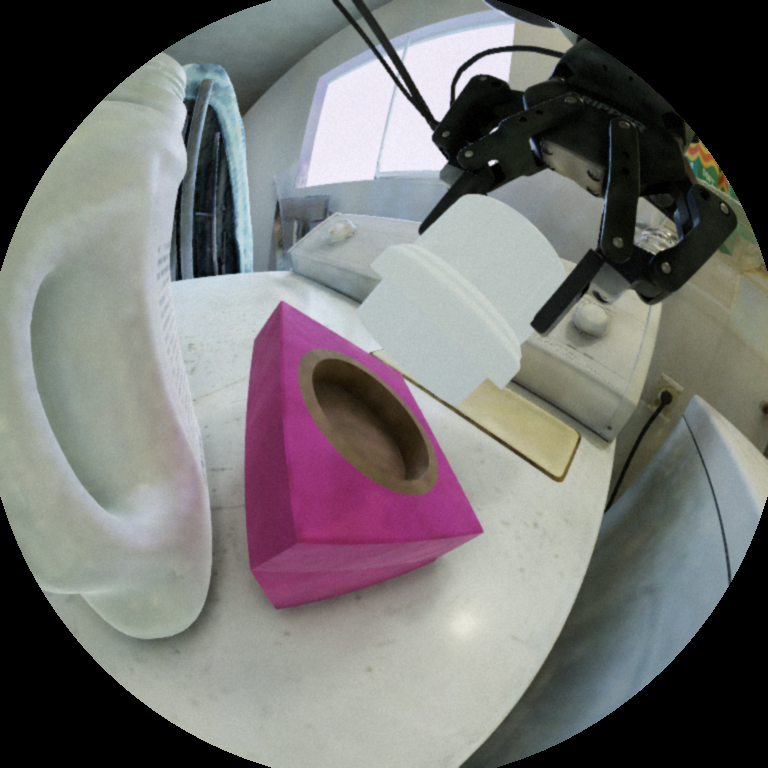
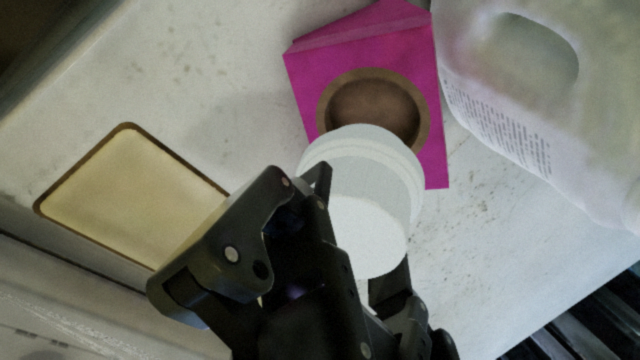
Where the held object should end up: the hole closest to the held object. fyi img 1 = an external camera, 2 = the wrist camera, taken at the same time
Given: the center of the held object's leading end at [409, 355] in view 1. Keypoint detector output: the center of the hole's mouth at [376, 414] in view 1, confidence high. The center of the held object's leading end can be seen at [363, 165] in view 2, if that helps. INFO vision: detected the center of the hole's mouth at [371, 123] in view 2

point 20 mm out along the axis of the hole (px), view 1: [412, 380]
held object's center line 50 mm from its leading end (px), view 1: [491, 269]
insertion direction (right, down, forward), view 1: [-0.68, 0.66, 0.33]
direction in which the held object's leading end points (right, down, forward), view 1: [-0.66, 0.69, 0.30]
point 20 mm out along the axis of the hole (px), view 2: [366, 138]
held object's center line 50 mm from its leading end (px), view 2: [350, 221]
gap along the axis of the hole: 22.9 mm
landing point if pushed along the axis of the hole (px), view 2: [368, 146]
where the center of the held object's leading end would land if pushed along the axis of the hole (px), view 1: [373, 390]
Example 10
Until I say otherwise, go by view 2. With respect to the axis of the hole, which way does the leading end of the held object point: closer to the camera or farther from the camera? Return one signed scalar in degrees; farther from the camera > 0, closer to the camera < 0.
-2.3
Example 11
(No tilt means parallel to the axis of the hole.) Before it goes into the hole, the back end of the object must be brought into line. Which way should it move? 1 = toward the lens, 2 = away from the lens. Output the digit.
1
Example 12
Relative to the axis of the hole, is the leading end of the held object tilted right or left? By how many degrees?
left, 1.5°
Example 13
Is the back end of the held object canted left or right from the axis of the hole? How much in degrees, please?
right, 1.5°
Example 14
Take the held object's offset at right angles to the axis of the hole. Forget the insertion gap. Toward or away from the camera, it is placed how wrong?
Too far away from the camera
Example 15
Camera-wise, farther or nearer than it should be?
Farther
